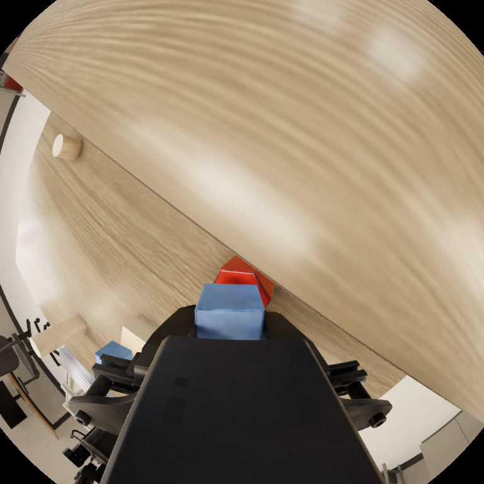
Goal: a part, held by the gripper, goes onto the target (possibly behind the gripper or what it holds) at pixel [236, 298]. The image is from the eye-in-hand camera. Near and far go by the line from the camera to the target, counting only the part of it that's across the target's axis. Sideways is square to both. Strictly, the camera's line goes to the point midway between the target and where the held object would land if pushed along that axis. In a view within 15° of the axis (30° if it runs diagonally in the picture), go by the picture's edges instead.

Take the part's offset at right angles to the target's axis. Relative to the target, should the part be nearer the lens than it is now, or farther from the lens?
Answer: Farther

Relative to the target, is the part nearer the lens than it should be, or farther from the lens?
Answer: Nearer

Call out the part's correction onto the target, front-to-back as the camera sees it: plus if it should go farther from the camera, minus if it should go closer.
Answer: +1.5 mm

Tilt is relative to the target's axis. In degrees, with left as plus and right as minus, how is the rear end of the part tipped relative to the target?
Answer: -13°

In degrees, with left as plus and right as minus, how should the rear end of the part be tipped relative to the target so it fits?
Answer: +13°
